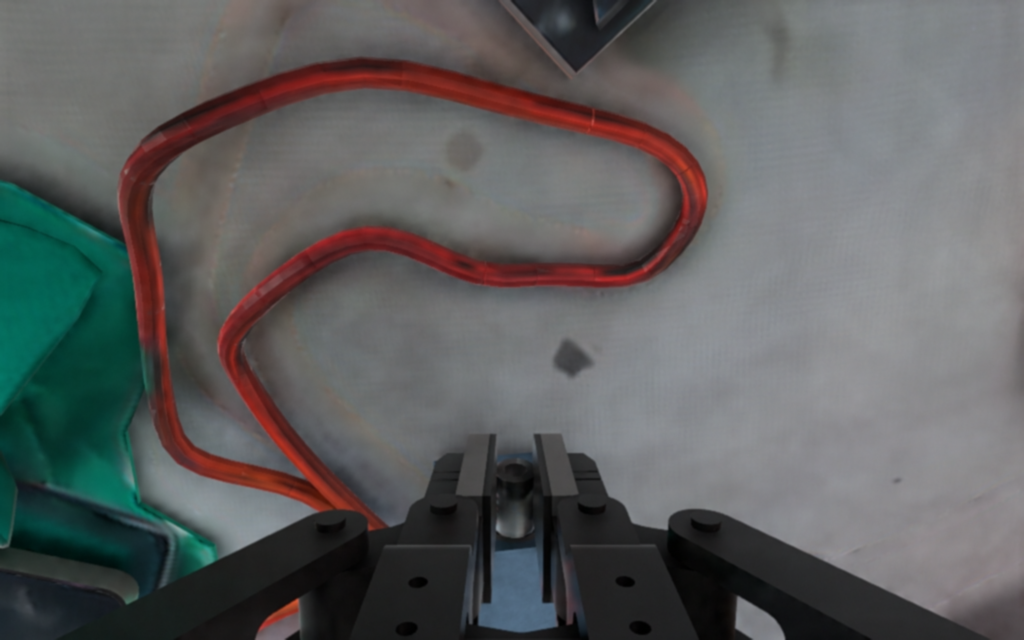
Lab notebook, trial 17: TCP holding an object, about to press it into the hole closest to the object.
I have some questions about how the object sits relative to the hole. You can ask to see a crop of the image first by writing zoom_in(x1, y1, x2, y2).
zoom_in(440, 440, 590, 590)
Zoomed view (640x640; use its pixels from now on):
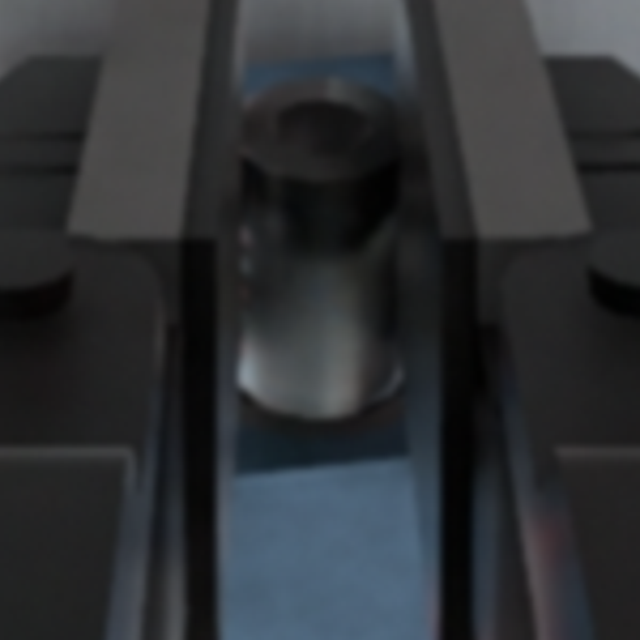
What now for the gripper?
Move the object 5.5 mm away from the camera. Then slide it straight in.
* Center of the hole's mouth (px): [316, 340]
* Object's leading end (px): [318, 376]
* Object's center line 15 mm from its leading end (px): [320, 159]
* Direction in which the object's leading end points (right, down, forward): [0.00, 0.94, 0.35]
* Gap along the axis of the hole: 1.6 mm
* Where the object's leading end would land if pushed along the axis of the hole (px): [318, 400]
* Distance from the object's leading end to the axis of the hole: 5.5 mm
